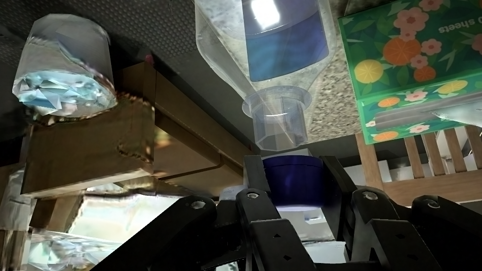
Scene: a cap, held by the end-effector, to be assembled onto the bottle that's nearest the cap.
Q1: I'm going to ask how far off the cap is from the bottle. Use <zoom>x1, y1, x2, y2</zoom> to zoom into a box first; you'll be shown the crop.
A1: <zoom>230, 120, 340, 230</zoom>
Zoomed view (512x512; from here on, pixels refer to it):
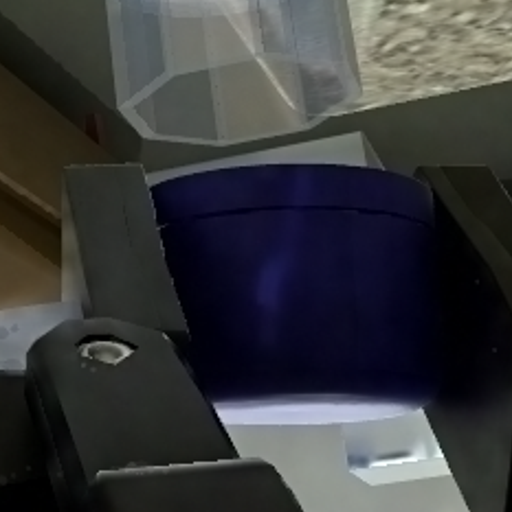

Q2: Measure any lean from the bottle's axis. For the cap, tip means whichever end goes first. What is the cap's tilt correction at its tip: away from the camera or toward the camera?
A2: The tip needs 5° away from the camera.

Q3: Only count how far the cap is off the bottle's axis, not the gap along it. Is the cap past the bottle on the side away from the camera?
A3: Yes

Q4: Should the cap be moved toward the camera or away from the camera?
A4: toward the camera

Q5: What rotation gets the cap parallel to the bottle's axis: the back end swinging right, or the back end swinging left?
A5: Right

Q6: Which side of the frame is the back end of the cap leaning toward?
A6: Left
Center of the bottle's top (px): (240, 102)
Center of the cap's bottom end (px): (280, 200)
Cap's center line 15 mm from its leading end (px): (287, 353)
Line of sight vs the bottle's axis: 69°
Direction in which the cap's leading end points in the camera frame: [0.00, -0.95, 0.31]
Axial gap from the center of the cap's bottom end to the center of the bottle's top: 7.9 mm
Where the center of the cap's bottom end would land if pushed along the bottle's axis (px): (270, 125)
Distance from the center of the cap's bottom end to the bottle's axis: 7.8 mm
